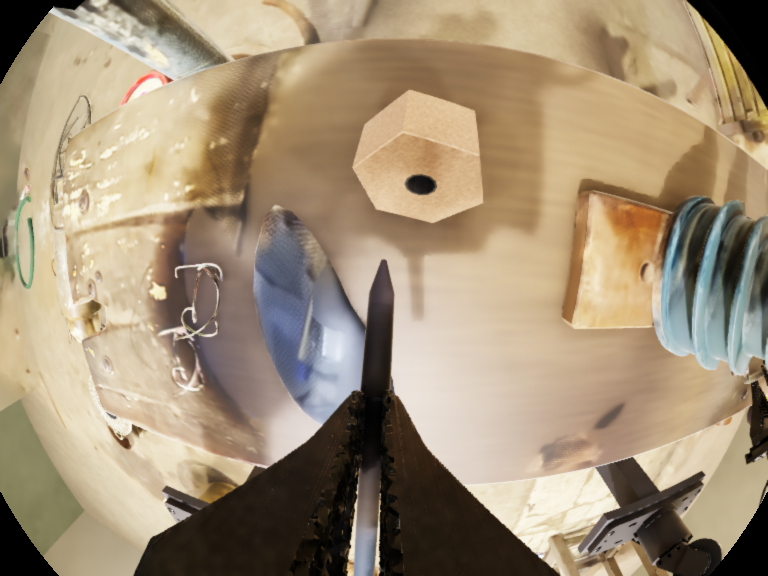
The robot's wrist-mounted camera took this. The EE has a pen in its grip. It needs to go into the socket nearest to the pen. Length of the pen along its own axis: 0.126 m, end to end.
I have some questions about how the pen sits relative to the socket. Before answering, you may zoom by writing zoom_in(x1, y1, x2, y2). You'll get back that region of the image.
zoom_in(270, 160, 490, 380)
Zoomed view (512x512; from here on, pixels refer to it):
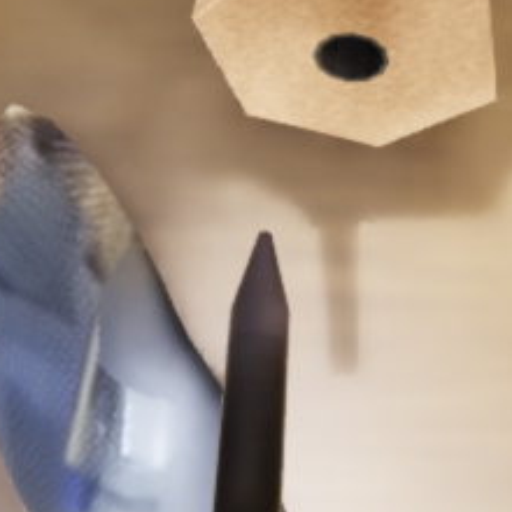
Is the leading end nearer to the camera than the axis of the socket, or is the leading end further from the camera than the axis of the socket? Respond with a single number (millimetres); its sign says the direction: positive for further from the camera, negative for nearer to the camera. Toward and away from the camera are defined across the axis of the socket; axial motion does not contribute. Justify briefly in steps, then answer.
Leading end at (265, 233), socket at (351, 58)
Gap along the axis ≈ 32.5 mm
Pushed straight in, it lands at (289, 71)
Its miss has a component of 20.9 px further from the camera
Scale that way ≈ 3.64 px/mm
Offset = 20.9 / 3.64 = 5.7 mm
=> 5.7
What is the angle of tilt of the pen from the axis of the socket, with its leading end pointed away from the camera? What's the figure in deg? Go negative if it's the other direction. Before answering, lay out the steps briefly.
Leading end at (265, 233)
30 mm back along its center line: (252, 427)
If it were straight, that would be at (236, 423)
The difference has a component of 2.2 px further from the camera
At about 1.24 px/mm, that's 2.2 / 1.24 = 1.8 mm
Its back end leans asin(1.8 / 30) = 3° that way, so its leading end points nearer to the camera
=> -3
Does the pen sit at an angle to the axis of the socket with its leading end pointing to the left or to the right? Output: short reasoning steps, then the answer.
Leading end at (265, 233)
30 mm back along its center line: (252, 427)
If it were straight, that would be at (236, 423)
The difference has a component of 15.3 px to the right
At about 7.02 px/mm, that's 15.3 / 7.02 = 2.2 mm
Its back end leans asin(2.2 / 30) = 4° that way, so its leading end points to the left
=> Left
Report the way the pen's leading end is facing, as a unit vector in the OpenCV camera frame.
[0.06, -0.95, 0.30]
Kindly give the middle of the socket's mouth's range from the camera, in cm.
12.1 cm
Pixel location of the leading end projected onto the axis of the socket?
(335, 225)
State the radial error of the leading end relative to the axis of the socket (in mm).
11.8
